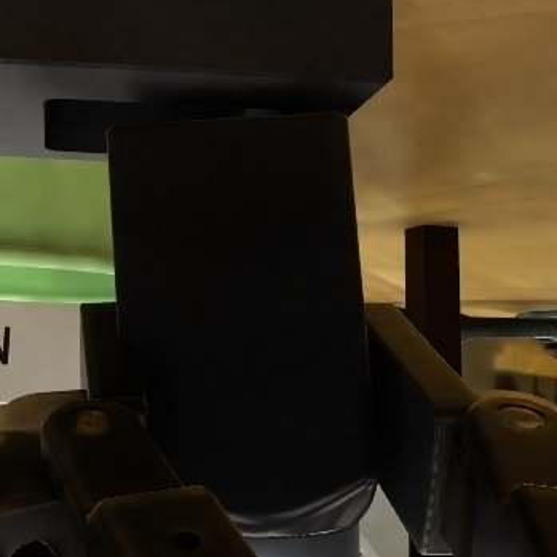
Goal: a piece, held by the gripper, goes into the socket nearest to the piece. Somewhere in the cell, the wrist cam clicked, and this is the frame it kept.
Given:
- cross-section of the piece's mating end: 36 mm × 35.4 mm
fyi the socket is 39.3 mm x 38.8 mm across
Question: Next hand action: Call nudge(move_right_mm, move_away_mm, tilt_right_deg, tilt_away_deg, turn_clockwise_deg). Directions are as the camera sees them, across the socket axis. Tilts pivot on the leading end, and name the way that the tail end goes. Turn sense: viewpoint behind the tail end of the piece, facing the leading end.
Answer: nudge(-12.4, 14.2, -4, -4, 11)
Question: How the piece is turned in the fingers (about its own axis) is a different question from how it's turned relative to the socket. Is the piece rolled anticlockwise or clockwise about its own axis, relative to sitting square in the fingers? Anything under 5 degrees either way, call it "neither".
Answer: Anticlockwise
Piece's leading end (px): [225, 137]
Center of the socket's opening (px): [152, 132]
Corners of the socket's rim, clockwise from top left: [43, 97], [287, 110], [242, 161], [44, 150]
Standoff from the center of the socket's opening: 4 mm
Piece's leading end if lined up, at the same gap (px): [151, 155]
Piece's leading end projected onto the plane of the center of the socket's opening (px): [226, 113]
